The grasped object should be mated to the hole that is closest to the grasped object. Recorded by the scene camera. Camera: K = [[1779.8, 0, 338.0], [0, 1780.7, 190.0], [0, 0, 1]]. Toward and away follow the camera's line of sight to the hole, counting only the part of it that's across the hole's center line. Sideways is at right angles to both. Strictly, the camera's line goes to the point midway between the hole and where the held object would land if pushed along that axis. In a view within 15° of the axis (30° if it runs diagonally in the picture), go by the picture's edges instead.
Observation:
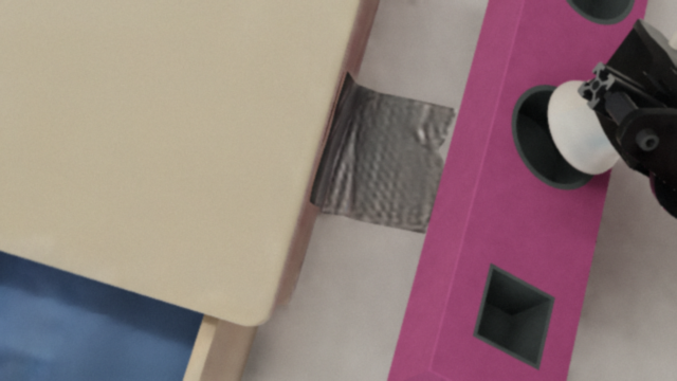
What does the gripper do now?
Tilt the grasped object's rear end 3.3° up in the image and 6.7° toward the camera, pivoting on its leading end. Shift the grasped object 1.3 mm up in the image and 3.3 mm toward the camera. Then slide it straight in.
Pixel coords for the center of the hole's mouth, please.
x=556, y=136
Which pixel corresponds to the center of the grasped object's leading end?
x=581, y=128
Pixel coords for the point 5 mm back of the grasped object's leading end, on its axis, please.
x=593, y=123
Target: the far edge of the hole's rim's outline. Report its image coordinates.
x=588, y=120
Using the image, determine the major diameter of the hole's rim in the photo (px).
99 px
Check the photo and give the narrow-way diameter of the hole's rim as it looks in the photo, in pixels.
73 px
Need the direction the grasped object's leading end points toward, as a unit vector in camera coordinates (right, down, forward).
[-0.61, 0.29, 0.74]
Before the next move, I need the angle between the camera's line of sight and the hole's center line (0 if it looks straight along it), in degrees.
43.0°
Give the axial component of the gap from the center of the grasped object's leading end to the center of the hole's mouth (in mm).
8.0 mm
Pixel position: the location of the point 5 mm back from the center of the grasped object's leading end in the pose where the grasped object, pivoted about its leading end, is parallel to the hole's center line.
x=591, y=123
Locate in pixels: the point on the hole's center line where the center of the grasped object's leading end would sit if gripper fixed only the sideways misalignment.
x=572, y=128
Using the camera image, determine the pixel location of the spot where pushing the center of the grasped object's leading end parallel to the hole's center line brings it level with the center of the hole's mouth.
x=565, y=137
